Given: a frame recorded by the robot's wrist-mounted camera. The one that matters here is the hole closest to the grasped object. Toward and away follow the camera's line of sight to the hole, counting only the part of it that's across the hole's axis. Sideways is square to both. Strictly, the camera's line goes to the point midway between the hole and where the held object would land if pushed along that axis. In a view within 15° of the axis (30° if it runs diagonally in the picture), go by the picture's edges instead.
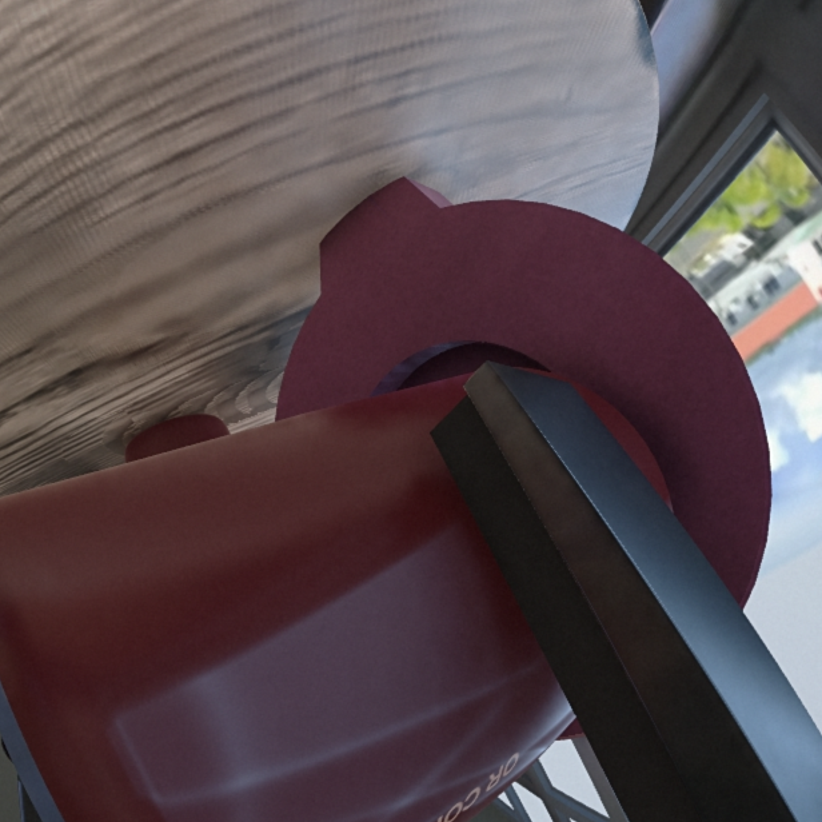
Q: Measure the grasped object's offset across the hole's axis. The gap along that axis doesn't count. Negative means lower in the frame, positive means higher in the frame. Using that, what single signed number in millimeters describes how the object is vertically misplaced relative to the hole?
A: -15.3 mm
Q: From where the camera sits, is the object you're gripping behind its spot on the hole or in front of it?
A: In front
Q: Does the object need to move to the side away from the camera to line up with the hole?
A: Yes
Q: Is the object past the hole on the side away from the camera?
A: No
